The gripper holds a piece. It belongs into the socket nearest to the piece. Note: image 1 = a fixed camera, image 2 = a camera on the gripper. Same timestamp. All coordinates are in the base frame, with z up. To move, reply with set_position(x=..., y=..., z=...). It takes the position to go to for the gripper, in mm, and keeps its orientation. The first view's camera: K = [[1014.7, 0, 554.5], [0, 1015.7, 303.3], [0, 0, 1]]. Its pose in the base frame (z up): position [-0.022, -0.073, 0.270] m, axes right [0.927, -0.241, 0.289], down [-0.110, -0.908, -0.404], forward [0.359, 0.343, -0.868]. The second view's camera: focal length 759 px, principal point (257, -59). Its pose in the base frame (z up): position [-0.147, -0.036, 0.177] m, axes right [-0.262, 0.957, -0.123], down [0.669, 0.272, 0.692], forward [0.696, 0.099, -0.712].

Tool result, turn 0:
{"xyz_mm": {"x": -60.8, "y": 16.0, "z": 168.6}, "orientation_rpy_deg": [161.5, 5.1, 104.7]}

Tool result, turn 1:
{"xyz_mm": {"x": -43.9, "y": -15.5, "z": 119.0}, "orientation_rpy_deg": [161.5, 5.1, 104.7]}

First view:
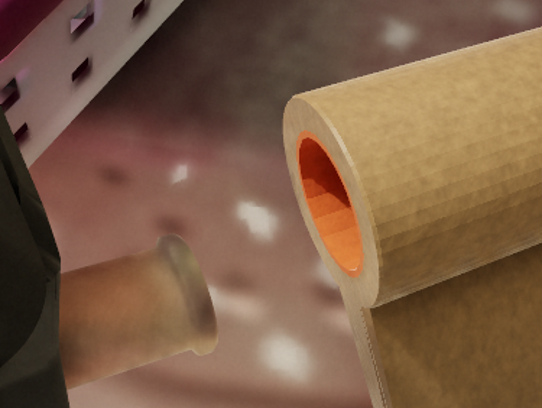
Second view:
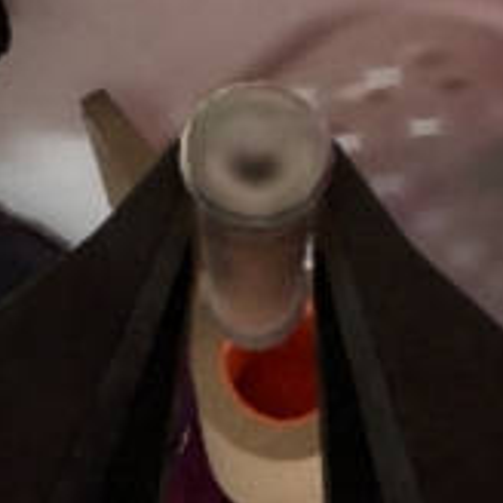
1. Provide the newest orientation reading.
[161.5, 5.1, 104.7]

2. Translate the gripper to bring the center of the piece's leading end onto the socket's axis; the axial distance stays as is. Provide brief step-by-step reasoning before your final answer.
Now at {"x": -43.9, "y": -15.5, "z": 119.0}
Move by {"x": -1.5, "y": 5.2, "z": 2.0}
x: -43.9 - 1.5 = -45.4
y: -15.5 + 5.2 = -10.3
z: 119.0 + 2.0 = 121.0
Answer: set_position(x=-45.4, y=-10.3, z=121.0)
